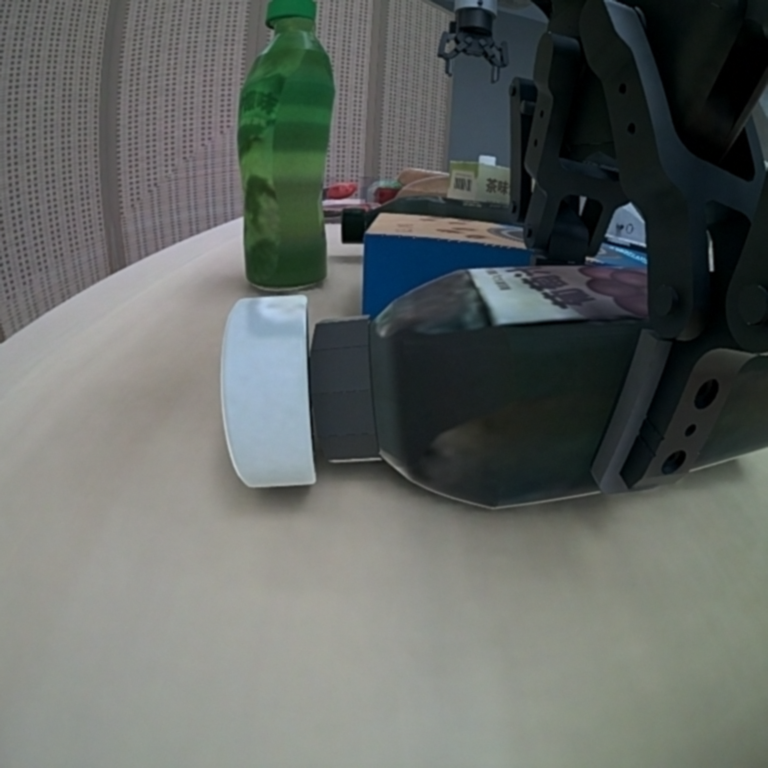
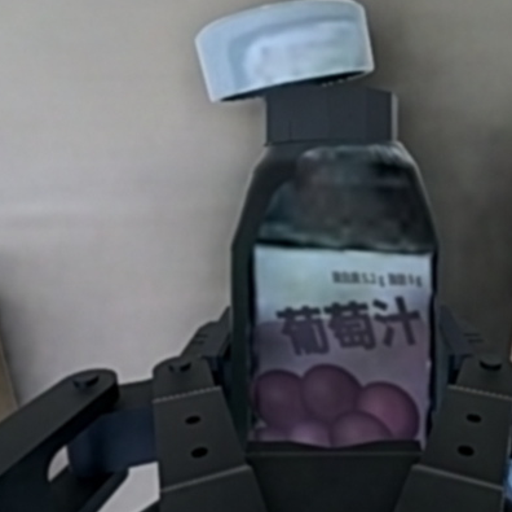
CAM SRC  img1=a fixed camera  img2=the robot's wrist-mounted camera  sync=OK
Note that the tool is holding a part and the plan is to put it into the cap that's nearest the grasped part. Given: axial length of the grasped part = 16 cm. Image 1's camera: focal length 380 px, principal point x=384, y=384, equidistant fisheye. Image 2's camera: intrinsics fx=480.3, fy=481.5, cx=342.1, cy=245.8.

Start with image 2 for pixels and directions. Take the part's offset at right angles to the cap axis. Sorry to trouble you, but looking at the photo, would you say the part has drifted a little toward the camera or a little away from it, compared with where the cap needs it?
away
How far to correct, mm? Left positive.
9 mm
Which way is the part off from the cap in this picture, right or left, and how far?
Right, 9 mm
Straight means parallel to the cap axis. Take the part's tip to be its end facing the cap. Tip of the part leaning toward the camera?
No
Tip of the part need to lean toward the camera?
Yes
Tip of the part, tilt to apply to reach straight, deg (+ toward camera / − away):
8°
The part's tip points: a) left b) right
b
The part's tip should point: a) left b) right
a
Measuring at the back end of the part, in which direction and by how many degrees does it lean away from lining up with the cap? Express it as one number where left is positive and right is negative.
+10°
